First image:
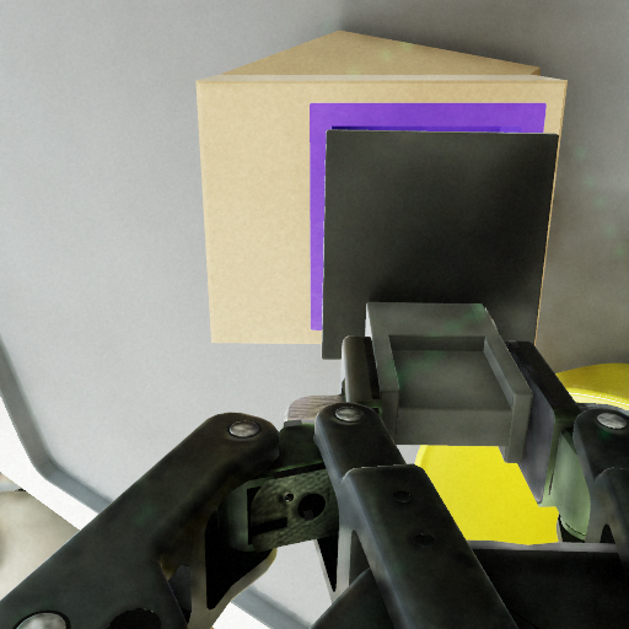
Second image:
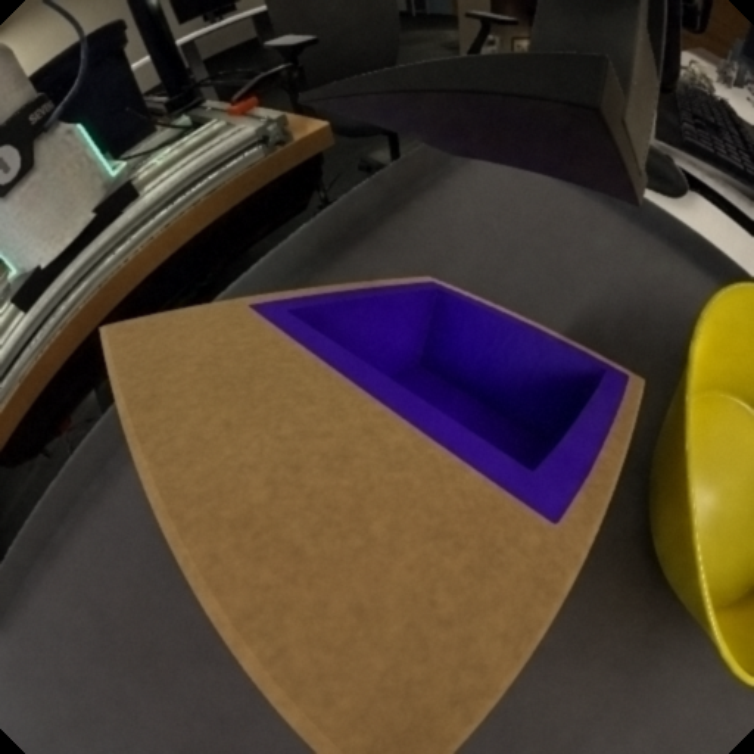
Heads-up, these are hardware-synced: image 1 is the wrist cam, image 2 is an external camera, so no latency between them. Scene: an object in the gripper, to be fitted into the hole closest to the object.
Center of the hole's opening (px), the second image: [467, 340]
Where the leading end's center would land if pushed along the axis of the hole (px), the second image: [444, 333]
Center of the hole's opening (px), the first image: [420, 224]
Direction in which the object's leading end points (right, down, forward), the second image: [-0.20, 0.84, 0.50]
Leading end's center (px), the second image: [489, 141]
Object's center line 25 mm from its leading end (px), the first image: [447, 278]
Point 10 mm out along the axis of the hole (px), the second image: [478, 302]
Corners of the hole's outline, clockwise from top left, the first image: [330, 125], [522, 126], [503, 314], [329, 313]
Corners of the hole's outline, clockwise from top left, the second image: [285, 310], [436, 288], [608, 371], [535, 473]

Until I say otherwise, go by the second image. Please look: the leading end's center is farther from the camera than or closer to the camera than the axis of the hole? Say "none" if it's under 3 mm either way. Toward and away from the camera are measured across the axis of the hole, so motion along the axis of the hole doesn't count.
none
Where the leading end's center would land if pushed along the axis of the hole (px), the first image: [414, 208]

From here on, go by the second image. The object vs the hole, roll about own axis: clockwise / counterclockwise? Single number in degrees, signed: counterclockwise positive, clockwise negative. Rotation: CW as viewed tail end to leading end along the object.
-1
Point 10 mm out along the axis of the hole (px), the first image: [424, 232]
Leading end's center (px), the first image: [431, 246]

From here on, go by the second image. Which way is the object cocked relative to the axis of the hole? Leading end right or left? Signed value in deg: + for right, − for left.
-2

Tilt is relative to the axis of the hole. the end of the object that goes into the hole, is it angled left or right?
left
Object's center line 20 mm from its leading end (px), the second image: [507, 64]

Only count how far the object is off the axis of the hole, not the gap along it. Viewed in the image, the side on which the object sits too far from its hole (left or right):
Left

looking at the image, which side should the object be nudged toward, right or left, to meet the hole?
right
